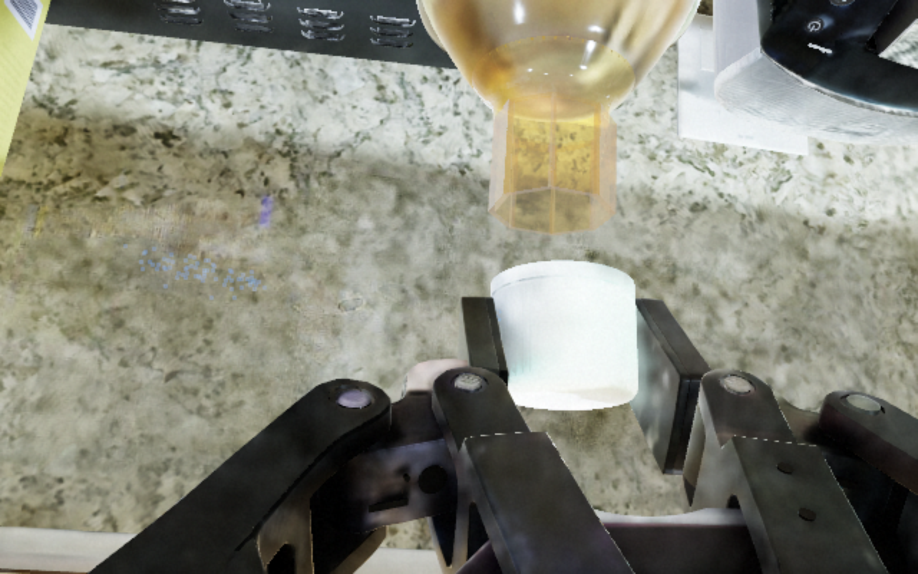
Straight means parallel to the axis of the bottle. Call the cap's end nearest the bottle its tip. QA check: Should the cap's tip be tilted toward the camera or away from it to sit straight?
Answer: The tip should be tilted 4° toward the camera.
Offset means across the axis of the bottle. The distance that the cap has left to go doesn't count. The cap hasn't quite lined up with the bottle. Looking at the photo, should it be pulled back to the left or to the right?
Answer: It should be pulled back to the left.
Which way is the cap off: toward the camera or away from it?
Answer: Away from the camera, 12.0 mm.
